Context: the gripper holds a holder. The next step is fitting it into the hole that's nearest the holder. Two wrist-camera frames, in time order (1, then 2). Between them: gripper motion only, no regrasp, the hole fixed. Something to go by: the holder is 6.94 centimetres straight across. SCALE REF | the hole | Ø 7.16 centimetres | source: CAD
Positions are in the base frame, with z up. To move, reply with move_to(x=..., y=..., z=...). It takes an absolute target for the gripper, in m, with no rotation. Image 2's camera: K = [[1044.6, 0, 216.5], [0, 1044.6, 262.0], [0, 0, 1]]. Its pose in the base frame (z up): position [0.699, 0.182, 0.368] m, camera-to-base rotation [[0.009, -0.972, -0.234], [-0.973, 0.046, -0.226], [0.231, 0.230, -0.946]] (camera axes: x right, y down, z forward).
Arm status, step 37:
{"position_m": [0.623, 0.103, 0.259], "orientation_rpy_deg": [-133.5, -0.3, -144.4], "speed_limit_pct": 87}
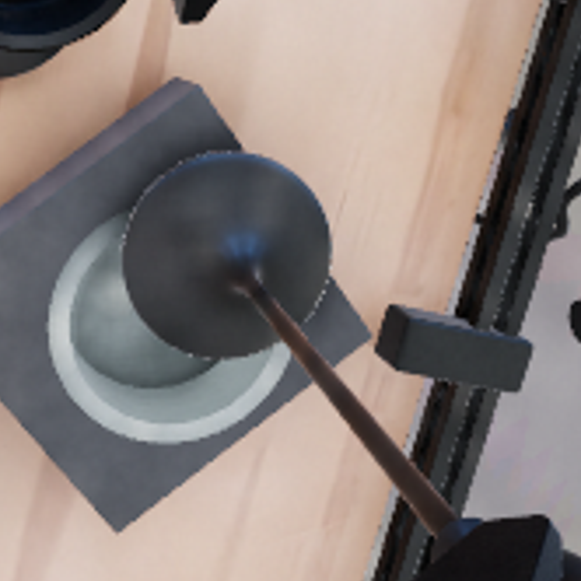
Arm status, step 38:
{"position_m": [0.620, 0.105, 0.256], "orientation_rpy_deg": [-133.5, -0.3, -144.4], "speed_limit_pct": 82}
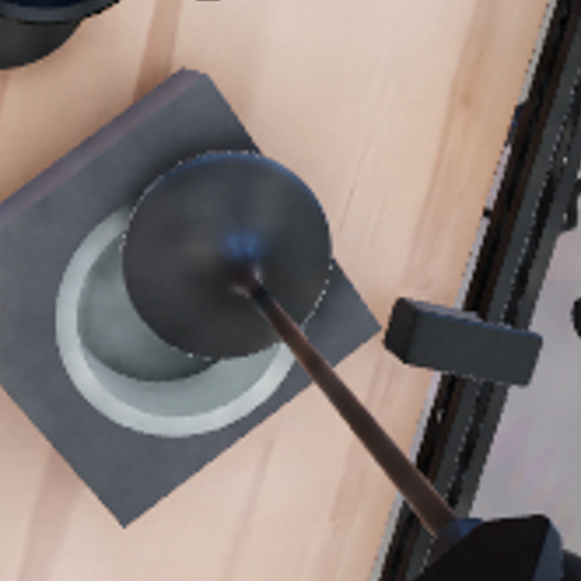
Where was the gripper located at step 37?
[0.623, 0.103, 0.259]
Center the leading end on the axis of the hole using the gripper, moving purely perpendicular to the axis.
move_to(x=0.599, y=0.118, z=0.256)
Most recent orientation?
[-133.5, -0.3, -144.4]
